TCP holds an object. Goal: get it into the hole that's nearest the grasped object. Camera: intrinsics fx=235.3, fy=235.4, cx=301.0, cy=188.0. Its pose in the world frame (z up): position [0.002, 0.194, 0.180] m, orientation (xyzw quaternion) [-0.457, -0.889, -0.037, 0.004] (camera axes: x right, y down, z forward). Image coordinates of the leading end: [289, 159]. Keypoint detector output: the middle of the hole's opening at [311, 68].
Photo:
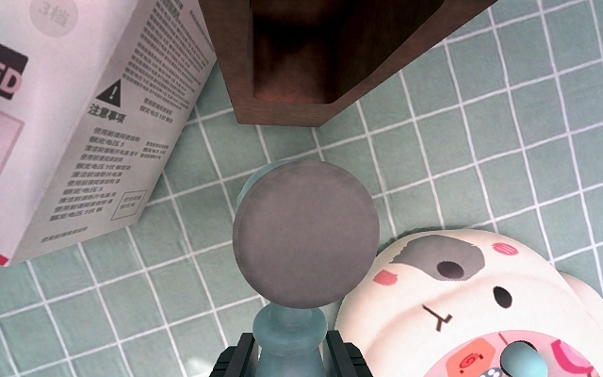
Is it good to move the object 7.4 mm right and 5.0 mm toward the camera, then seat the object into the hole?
Yes. It's already straight, so go ahead.
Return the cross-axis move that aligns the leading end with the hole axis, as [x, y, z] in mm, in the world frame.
[-4.2, 5.9, 5.2]
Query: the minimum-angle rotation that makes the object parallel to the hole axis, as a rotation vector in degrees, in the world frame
[0, -1, 0]
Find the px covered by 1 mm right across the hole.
3.0
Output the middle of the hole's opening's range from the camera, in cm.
8.8 cm
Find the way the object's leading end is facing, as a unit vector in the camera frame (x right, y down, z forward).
[0.01, -1.00, -0.08]
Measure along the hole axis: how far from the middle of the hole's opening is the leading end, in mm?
29.7 mm
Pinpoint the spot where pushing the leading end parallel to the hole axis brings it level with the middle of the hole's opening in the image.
[290, 74]
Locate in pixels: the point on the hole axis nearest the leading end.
[310, 158]
